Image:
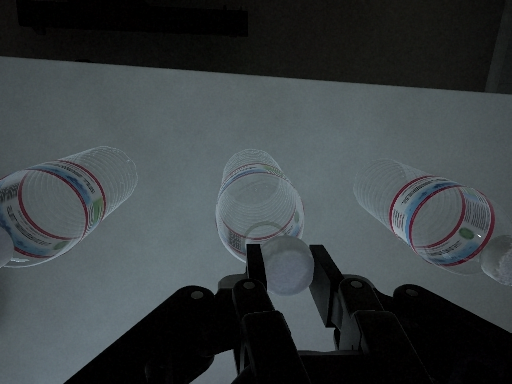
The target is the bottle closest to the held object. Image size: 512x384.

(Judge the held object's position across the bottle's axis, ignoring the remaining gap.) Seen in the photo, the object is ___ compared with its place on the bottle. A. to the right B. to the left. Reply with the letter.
A

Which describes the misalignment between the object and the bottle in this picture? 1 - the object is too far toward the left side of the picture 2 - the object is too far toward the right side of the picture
2
